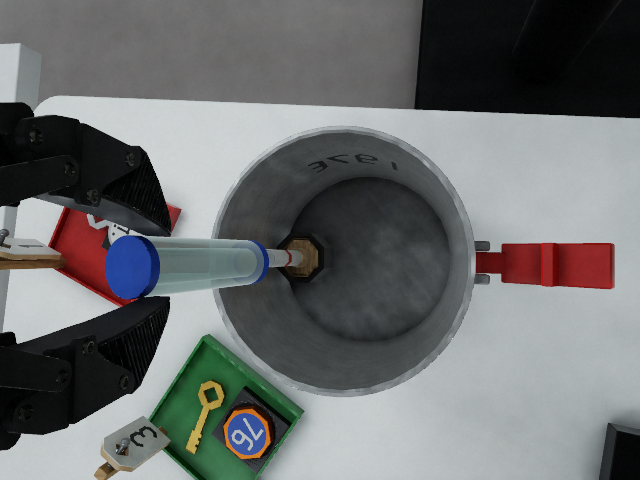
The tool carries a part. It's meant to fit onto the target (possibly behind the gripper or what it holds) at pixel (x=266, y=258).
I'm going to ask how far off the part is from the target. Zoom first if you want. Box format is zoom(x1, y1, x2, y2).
zoom(180, 220, 280, 320)
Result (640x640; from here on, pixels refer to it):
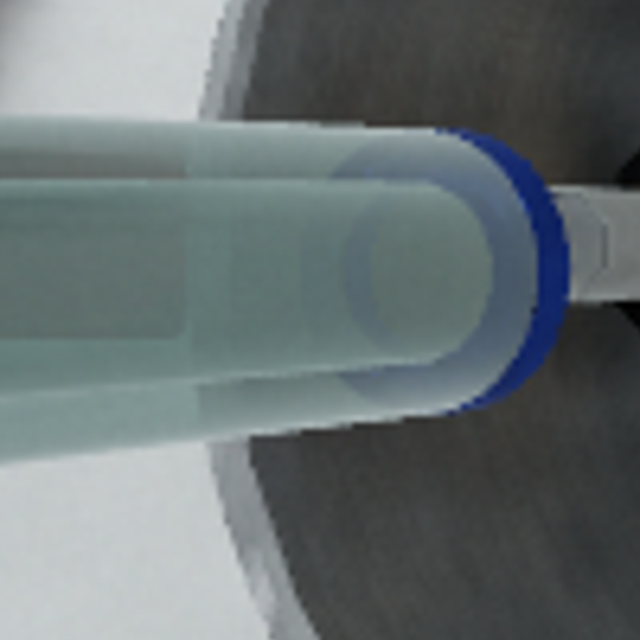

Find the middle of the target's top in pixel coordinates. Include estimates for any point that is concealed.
x=555, y=245

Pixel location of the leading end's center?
x=450, y=270

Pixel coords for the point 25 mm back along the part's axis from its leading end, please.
x=297, y=276

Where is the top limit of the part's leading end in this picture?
x=447, y=129

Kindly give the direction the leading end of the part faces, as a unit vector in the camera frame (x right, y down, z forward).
[0.41, 0.02, 0.91]

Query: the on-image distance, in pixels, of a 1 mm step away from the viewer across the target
9.1

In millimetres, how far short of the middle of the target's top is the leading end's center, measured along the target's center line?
14.2 mm

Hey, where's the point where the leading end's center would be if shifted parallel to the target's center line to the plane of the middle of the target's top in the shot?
x=502, y=268

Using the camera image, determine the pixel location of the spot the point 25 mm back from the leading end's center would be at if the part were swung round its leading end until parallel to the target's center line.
x=345, y=273

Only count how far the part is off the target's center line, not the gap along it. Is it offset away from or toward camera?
Away

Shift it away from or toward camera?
Toward

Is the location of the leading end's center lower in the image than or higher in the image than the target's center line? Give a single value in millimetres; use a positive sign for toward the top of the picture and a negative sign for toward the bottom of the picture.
-2.3

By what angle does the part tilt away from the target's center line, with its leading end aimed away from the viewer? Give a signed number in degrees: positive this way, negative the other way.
-11

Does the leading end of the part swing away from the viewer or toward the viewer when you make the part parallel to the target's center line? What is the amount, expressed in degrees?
11° away
